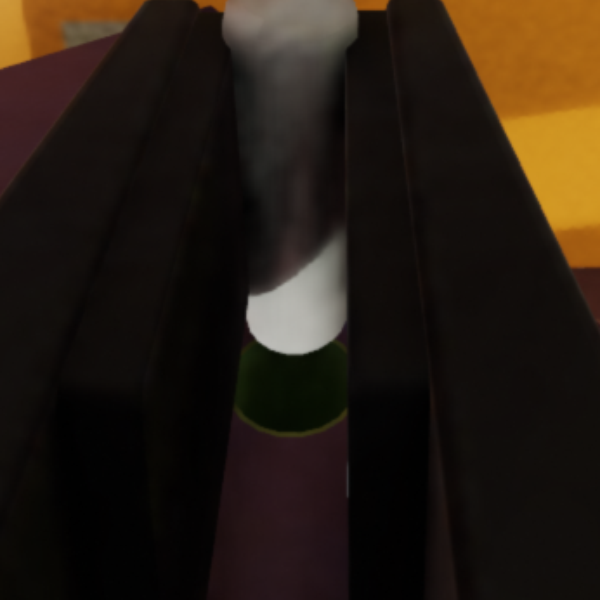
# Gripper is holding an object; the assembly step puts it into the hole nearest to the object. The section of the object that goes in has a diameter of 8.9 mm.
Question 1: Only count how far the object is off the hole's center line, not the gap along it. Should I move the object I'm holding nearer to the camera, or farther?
I should move it farther.
